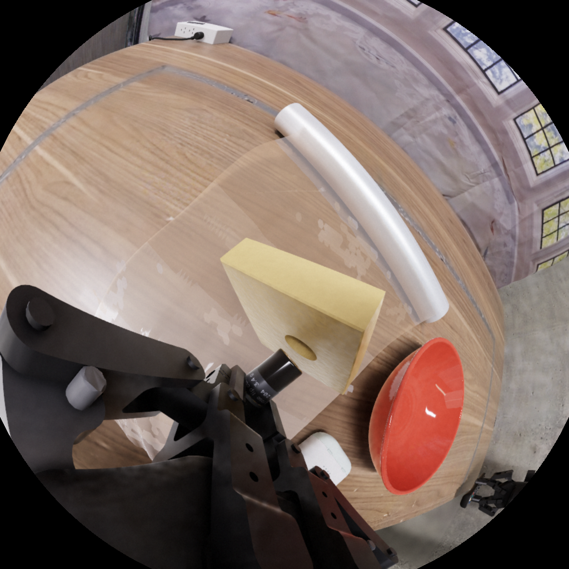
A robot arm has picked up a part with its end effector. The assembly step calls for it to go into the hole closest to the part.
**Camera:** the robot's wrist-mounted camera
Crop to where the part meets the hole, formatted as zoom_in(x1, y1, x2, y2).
zoom_in(200, 320, 330, 450)
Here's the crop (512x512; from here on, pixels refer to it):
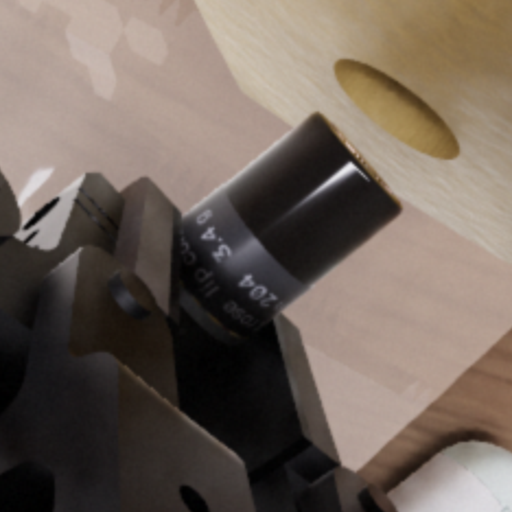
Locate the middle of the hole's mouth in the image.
(395, 111)
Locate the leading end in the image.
(362, 158)
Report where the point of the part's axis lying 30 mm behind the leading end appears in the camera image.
(191, 294)
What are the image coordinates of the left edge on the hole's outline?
(334, 63)
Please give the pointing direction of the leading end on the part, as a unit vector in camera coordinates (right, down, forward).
[0.76, -0.63, 0.17]
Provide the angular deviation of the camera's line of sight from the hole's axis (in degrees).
72 deg
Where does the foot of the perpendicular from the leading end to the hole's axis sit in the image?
(365, 148)
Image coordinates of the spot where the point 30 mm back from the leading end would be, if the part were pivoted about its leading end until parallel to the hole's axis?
(216, 332)
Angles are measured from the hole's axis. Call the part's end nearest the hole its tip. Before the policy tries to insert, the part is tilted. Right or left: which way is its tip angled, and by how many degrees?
Right, 11 degrees
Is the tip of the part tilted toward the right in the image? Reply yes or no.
yes
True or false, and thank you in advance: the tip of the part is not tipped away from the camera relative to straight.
True
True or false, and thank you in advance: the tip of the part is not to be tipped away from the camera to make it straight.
False
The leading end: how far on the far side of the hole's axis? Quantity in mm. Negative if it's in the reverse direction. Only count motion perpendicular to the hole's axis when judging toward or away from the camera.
5
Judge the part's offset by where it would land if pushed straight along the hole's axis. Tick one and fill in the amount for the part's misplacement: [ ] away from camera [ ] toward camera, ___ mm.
Away from camera, 5 mm
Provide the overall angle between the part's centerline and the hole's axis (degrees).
19 deg
